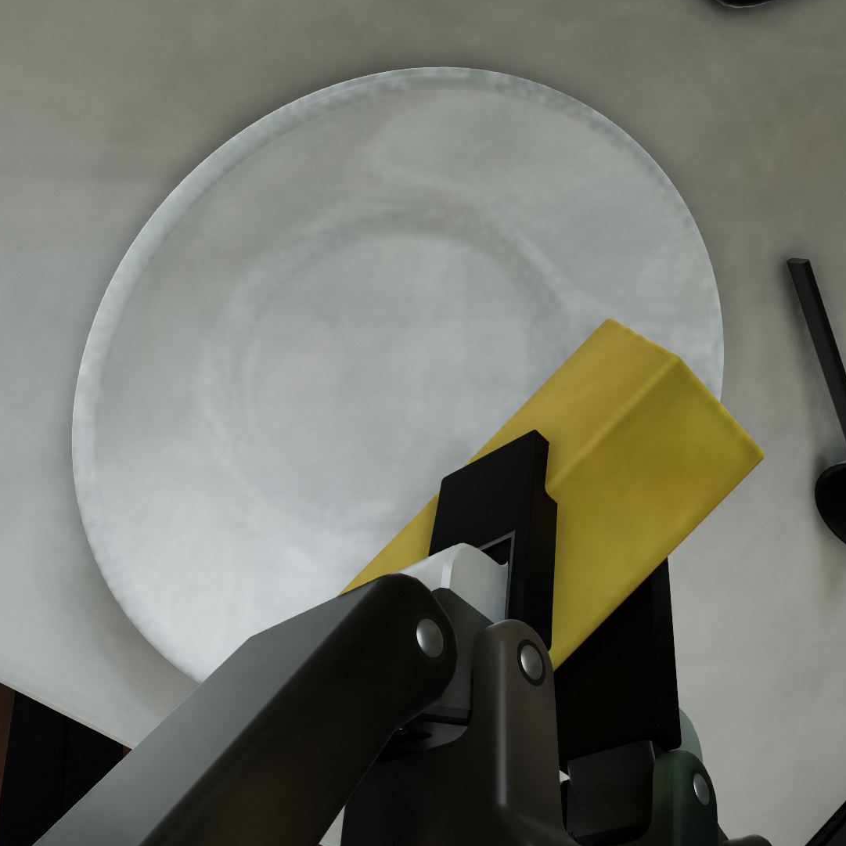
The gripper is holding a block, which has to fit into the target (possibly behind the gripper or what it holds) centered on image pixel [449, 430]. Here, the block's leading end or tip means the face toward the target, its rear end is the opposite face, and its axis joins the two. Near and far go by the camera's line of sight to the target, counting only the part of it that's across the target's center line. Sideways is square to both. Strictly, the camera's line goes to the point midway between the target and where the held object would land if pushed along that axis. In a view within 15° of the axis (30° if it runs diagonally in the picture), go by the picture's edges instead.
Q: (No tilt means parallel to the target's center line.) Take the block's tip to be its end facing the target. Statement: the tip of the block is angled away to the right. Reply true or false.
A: true
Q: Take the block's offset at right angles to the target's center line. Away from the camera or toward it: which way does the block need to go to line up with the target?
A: toward
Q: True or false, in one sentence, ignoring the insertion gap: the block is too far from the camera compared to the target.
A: True, it is too far from the camera.
